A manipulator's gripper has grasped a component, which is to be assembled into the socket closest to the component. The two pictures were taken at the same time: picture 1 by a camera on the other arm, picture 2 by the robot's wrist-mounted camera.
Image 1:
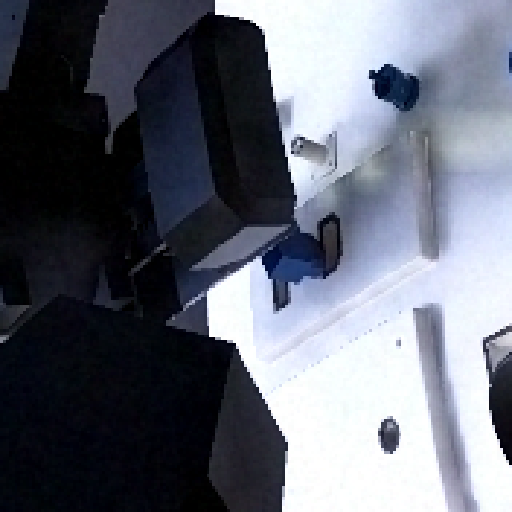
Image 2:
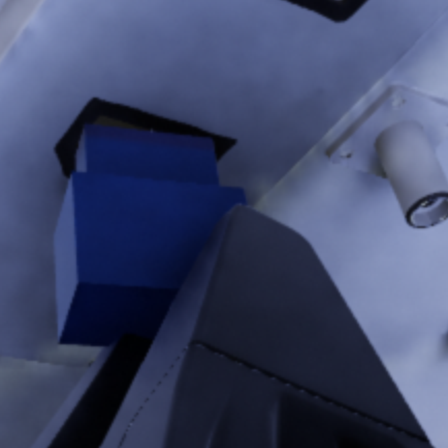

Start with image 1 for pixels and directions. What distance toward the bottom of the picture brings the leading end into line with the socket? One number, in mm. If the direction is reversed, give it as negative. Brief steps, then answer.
Leading end at (315,254), socket at (330,244)
Gap along the axis ≈ 4.6 mm
Pushed straight in, it lands at (323,257)
Its miss has a component of 15.1 px toward the bottom of the picture
Scale that way ≈ 2.66 px/mm
Offset = 15.1 / 2.66 = 5.7 mm
So: -5.7

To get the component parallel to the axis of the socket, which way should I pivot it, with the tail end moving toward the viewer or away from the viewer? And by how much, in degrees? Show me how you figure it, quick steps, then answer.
If it were straight, the component would be seen about 55° from end-on
It's seen about 51° from end-on
Its tail end leans 55 - 51 = 4° toward the viewer, so its leading end points away from the viewer
So: away, 4°

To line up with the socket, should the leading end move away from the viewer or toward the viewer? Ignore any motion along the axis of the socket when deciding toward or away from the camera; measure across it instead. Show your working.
Image 1: leading end at (315,254), socket at (330,244)
Image 2: leading end at (142,152), socket at (138,155)
Let g be the gap along the axis, d the offset away from image 1's camera, and s the offset downward in image 1
s ≈ 5.7 mm
In image 1 it looks 5.0 mm out along the axis: 0.82 g + 0.58 d = 5.0
In image 2 it looks 0.6 mm across the axis (right is positive): 0.96 d - 0.29 s = 0.6
Solving: g = 4.4 mm, d = 2.3 mm
So: toward

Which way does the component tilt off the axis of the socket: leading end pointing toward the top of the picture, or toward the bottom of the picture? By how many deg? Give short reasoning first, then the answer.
Leading end at (315,254)
20 mm back along its center line: (278,247)
If it were straight, that would be at (277,241)
The difference has a component of 5.6 px toward the bottom of the picture
At about 2.77 px/mm, that's 5.6 / 2.77 = 2.0 mm
Its tail end leans asin(2.0 / 20) = 6° that way, so its leading end points toward the top of the picture
So: up, 6°
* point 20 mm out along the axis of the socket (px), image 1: (292,230)
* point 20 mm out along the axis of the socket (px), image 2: (168,276)
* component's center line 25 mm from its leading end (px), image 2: (159,313)
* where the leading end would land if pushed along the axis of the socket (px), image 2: (135,126)
